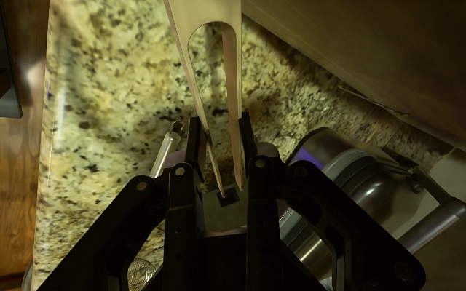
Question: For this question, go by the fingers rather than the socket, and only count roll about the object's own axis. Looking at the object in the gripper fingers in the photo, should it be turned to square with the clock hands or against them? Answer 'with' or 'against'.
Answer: with
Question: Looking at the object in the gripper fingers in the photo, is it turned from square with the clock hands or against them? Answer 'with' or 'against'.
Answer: against
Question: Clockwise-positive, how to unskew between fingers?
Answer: +18°
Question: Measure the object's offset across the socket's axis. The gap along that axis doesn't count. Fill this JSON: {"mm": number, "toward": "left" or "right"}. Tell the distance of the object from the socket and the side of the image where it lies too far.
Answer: {"mm": 2, "toward": "right"}
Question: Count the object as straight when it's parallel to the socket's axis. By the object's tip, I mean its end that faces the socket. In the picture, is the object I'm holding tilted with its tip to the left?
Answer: No
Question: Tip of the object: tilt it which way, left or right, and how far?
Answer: 5° to the left
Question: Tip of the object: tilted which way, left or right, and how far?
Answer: 5° to the right
